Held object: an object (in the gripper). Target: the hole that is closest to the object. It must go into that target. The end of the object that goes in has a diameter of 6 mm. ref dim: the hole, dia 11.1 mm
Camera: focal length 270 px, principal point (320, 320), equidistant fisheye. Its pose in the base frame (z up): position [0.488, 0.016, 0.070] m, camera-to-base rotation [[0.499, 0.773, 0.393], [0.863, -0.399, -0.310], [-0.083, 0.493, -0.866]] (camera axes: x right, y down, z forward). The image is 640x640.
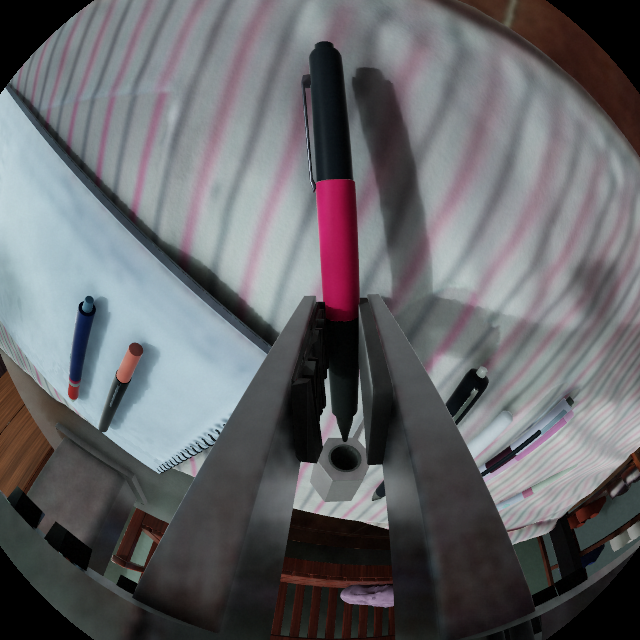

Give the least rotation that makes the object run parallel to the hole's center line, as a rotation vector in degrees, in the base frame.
[5, 6, -11]
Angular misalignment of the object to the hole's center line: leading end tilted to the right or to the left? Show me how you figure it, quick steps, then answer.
Leading end at (345, 440)
50 mm back along its center line: (342, 323)
If it were straight, that would be at (376, 336)
The difference has a component of 37.3 px to the left
At about 3.43 px/mm, that's 37.3 / 3.43 = 10.9 mm
Its rear end leans asin(10.9 / 50) = 13° that way, so its leading end points to the right
Answer: right
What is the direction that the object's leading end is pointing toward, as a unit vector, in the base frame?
[0.89, -0.43, 0.14]
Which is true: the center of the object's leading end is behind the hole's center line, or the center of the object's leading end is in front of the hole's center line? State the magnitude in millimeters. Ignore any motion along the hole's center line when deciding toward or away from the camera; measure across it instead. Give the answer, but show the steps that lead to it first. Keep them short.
Leading end at (345, 440), hole at (345, 457)
Gap along the axis ≈ 2.1 mm
Pushed straight in, it lands at (344, 442)
Its miss has a component of 13.9 px away from the viewer
Scale that way ≈ 2.05 px/mm
Offset = 13.9 / 2.05 = 6.8 mm
Answer: behind, 6.8 mm
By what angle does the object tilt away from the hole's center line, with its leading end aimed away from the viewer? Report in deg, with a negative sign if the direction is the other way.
-5
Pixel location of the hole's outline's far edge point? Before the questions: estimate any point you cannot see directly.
(348, 446)
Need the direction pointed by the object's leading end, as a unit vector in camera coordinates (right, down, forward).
[0.06, 0.93, 0.36]
